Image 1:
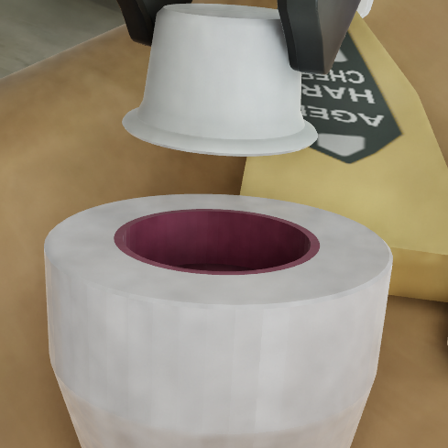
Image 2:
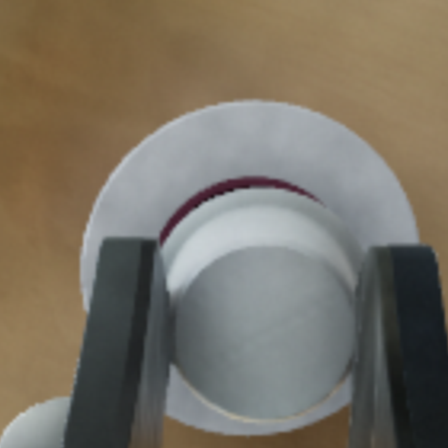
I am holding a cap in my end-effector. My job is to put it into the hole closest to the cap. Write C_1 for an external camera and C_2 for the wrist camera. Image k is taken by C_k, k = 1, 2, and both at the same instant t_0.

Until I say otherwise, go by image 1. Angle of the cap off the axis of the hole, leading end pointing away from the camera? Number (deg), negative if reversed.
4
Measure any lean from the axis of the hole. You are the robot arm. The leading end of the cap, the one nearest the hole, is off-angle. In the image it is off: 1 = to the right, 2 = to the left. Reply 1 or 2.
2
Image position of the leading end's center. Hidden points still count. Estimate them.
(219, 129)
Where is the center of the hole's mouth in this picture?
(215, 237)
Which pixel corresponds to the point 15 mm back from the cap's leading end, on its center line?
(226, 51)
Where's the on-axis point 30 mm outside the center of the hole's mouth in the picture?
(222, 94)
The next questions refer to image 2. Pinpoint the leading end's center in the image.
(260, 301)
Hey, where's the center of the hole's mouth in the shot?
(252, 282)
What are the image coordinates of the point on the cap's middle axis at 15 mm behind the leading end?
(263, 322)
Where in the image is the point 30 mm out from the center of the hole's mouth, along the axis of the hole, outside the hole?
(266, 321)
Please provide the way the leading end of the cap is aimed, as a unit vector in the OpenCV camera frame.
[0.03, -0.24, 0.97]
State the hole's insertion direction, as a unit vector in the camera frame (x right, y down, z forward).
[-0.03, -0.28, 0.96]
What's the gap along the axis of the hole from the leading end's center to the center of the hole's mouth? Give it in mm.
23.4 mm
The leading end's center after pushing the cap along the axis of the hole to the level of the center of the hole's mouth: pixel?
(251, 274)
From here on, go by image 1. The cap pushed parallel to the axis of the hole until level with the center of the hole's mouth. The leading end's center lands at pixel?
(214, 240)
